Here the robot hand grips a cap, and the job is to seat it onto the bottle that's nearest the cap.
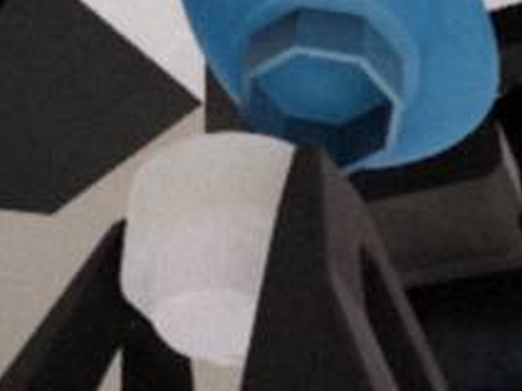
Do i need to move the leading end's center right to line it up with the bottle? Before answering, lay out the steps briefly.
Leading end at (231, 199), bottle at (317, 114)
Gap along the axis ≈ 8.6 mm
Pushed straight on, it lands at (238, 159)
Its miss has a component of 72.5 px left
Scale that way ≈ 6.32 px/mm
Offset = 72.5 / 6.32 = 11.5 mm
=> Yes

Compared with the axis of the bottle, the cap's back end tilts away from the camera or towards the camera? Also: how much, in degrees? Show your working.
Leading end at (231, 199)
20 mm back along its center line: (235, 325)
If it were straight, that would be at (211, 311)
The difference has a component of 12.5 px away from the camera
At about 4.88 px/mm, that's 12.5 / 4.88 = 2.6 mm
Its back end leans asin(2.6 / 20) = 7° that way, so its leading end points towards the camera
=> Away, 7°

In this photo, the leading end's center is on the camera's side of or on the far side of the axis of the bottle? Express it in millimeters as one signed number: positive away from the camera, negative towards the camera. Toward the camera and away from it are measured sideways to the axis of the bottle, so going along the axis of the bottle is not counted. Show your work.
Leading end at (231, 199), bottle at (317, 114)
Gap along the axis ≈ 8.6 mm
Pushed straight on, it lands at (238, 159)
Its miss has a component of 57.6 px away from the camera
Scale that way ≈ 4.76 px/mm
Offset = 57.6 / 4.76 = 12.1 mm
=> 12.1

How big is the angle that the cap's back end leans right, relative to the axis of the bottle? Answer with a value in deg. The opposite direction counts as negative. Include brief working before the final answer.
Leading end at (231, 199)
20 mm back along its center line: (235, 325)
If it were straight, that would be at (211, 311)
The difference has a component of 25.2 px right
At about 7.36 px/mm, that's 25.2 / 7.36 = 3.4 mm
Its back end leans asin(3.4 / 20) = 10° that way, so its leading end points left
=> 10

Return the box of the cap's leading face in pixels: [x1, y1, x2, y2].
[129, 132, 332, 258]

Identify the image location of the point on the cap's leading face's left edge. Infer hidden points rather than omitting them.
(129, 196)

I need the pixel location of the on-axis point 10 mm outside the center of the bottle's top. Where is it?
(314, 161)

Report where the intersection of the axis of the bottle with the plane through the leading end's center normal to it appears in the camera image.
(314, 154)

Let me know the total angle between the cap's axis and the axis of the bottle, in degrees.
12°
